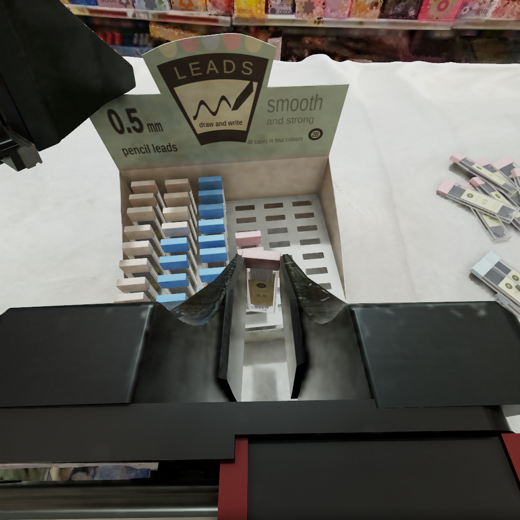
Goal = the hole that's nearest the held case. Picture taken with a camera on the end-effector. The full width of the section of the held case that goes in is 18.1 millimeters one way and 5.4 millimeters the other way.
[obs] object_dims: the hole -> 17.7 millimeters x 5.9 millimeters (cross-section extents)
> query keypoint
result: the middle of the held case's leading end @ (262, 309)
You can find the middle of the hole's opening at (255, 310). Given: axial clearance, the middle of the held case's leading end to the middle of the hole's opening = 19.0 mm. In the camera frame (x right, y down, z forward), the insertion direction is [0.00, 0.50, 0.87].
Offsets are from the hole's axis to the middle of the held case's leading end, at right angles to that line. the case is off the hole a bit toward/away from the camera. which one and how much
toward, 6.2 mm
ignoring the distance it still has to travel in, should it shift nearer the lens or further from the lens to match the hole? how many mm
further from the lens, 6.2 mm
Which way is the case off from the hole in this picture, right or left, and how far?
Right, 5.2 mm
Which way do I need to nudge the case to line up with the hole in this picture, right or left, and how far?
Left, 5.2 mm
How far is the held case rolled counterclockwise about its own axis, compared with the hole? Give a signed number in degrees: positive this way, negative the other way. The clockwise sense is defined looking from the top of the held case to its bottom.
-12
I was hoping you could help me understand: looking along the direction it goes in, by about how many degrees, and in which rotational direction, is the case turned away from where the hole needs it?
12° clockwise
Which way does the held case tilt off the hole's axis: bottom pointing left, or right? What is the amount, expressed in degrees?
1° right
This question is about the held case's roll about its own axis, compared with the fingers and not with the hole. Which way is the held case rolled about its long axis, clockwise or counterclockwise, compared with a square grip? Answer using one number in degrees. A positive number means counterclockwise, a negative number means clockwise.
-7
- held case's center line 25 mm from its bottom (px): (262, 294)
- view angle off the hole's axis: 20°
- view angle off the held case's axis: 20°
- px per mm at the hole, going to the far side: 1.3
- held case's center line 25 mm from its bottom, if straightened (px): (262, 294)
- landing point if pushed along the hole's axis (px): (262, 318)
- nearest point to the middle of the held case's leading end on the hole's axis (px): (254, 300)
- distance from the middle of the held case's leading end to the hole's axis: 8.1 mm
